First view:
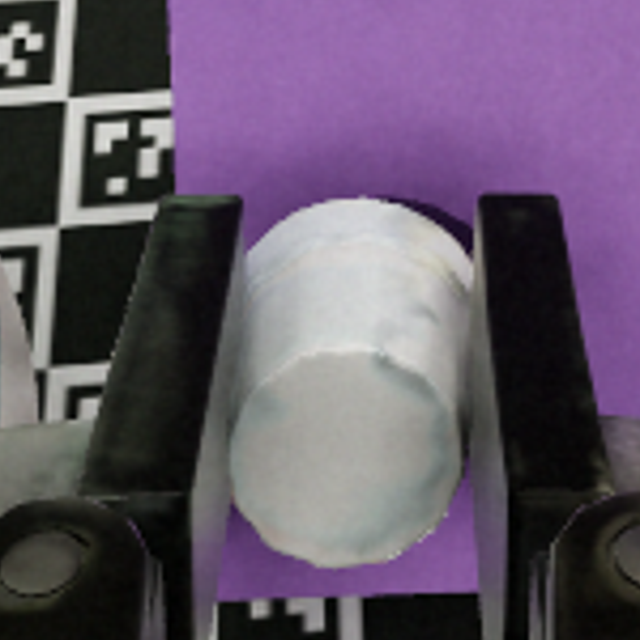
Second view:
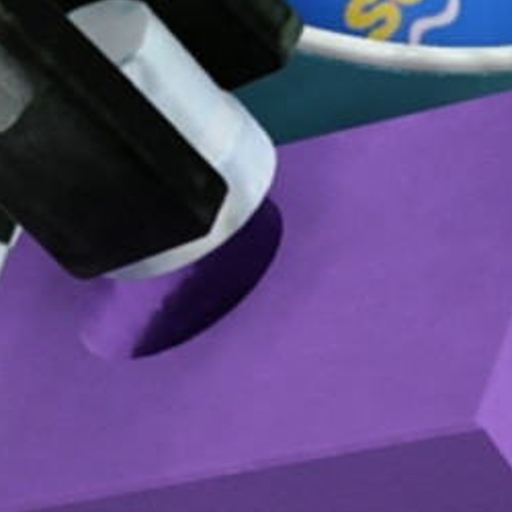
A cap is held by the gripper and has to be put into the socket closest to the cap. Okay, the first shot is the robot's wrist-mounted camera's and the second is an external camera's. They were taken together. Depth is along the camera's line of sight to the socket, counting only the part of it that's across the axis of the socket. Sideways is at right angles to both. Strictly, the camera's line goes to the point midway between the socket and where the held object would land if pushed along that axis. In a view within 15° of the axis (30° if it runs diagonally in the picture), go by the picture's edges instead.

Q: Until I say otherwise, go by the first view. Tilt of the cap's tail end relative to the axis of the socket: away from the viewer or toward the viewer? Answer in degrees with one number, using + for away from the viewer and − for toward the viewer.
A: -3
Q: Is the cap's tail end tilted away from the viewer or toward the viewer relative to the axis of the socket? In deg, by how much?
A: Toward, 3 deg
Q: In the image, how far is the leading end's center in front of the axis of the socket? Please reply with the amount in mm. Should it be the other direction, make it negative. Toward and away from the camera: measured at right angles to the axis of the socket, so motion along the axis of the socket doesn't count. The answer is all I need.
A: 4.3
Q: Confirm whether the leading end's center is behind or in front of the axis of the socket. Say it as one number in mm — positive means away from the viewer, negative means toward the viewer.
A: -4.3
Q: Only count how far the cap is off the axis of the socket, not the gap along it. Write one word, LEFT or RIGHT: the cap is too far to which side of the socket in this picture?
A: LEFT
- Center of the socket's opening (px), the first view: x=382, y=325
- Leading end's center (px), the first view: x=355, y=323
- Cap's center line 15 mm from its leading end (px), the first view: x=350, y=402
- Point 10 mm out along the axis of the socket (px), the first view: x=379, y=378
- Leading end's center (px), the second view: x=181, y=204
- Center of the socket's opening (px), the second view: x=179, y=273
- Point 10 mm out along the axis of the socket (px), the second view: x=134, y=212
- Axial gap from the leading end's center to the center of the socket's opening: 7.9 mm
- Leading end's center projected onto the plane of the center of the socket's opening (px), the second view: x=217, y=253
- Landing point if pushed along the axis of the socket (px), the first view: x=359, y=284
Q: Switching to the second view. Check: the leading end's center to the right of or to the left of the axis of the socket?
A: Right
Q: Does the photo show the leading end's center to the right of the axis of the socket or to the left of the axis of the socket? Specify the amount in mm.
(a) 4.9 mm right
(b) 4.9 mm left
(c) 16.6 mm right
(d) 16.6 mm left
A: a
